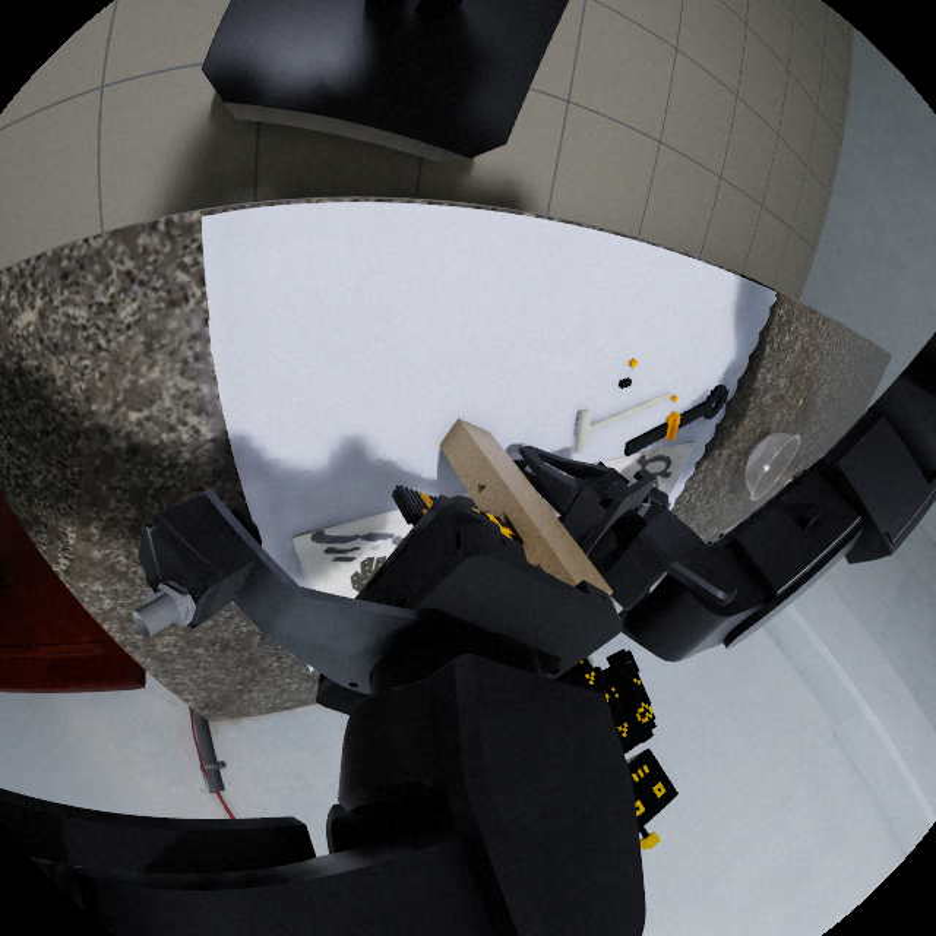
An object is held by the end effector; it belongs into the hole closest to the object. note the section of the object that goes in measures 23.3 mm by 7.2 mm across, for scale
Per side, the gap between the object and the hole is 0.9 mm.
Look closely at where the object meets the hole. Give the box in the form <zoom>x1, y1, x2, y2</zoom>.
<zoom>340, 450, 530, 640</zoom>
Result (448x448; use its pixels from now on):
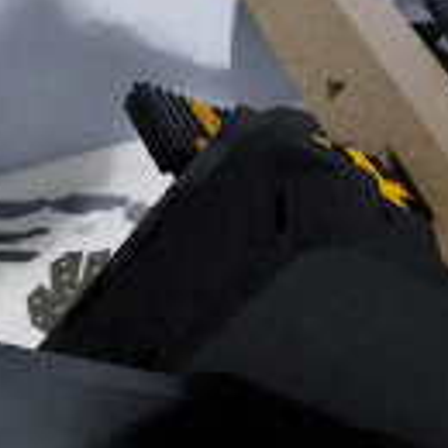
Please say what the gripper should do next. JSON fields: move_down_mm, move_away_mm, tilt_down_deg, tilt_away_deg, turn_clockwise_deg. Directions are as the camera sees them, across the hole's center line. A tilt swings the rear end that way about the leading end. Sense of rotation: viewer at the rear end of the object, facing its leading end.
{"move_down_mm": -0.7, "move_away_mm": 0.0, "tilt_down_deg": 3, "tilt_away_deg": 1, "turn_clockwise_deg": 7}
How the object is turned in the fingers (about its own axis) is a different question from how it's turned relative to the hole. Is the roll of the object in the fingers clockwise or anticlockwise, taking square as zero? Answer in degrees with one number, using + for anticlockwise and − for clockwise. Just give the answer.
10
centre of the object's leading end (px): (393, 194)
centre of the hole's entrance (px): (402, 193)
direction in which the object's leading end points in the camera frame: [0.70, 0.29, 0.65]
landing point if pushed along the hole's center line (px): (401, 196)
